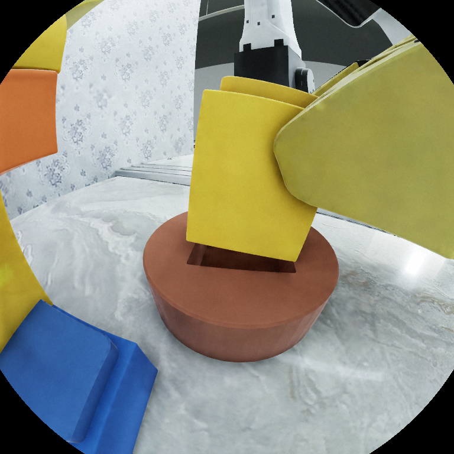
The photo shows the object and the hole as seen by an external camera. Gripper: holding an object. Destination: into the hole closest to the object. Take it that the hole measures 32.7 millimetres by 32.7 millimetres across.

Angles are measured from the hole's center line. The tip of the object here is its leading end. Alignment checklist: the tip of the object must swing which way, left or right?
right
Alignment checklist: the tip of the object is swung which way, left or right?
left
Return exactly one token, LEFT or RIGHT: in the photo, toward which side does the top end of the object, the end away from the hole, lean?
RIGHT
